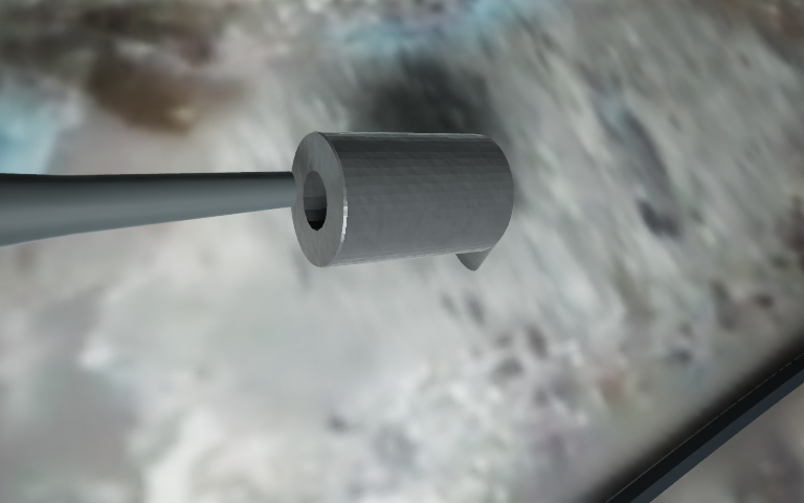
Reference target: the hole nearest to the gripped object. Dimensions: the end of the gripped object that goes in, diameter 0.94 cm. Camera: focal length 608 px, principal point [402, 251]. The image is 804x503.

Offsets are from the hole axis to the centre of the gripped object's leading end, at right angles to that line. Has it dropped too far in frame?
No
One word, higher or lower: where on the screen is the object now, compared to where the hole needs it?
higher
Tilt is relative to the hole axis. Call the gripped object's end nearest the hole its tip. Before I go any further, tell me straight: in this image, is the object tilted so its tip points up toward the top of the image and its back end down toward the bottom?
Yes
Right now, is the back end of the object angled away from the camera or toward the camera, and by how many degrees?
Away from the camera, 4 degrees
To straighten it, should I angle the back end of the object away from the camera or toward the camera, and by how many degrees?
Toward the camera, 4 degrees
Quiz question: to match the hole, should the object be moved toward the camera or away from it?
Away from it
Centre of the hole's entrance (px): [314, 200]
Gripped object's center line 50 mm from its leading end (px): [17, 208]
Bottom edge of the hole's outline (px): [316, 230]
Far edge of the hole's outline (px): [303, 200]
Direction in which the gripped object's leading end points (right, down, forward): [0.89, -0.12, 0.44]
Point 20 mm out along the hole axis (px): [224, 204]
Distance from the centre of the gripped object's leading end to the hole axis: 4.3 mm
